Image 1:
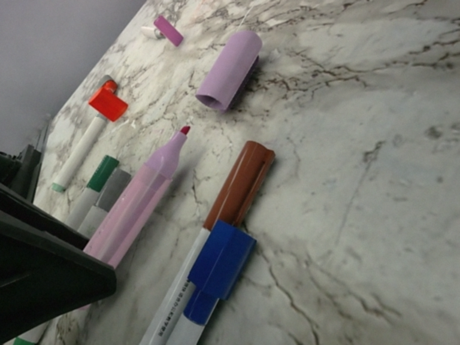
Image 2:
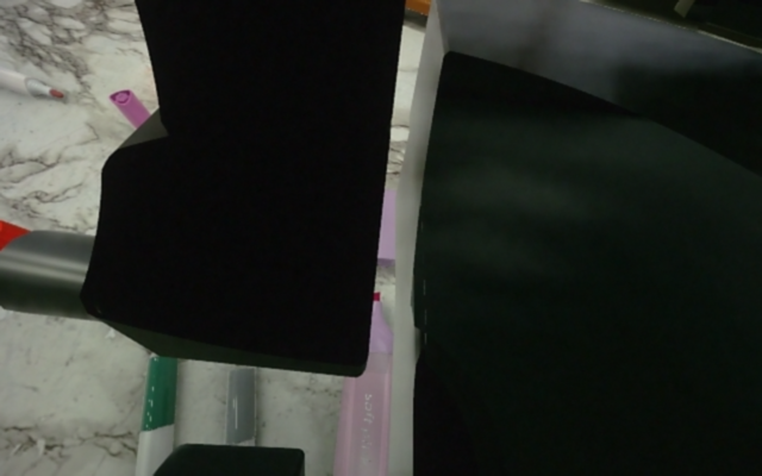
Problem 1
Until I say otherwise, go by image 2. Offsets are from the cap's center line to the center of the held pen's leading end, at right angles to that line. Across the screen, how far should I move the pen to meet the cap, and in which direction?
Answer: 4 mm to the right

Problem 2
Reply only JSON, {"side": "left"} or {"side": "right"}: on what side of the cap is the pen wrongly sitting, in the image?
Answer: {"side": "left"}

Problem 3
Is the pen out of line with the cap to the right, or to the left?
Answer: left

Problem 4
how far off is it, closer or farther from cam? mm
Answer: closer, 2 mm

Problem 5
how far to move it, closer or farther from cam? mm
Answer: farther, 2 mm

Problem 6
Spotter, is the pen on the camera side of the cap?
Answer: Yes

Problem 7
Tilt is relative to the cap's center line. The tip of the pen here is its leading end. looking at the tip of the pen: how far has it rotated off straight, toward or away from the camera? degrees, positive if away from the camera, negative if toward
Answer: +3°

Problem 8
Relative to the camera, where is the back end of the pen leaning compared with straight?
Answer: Toward the camera
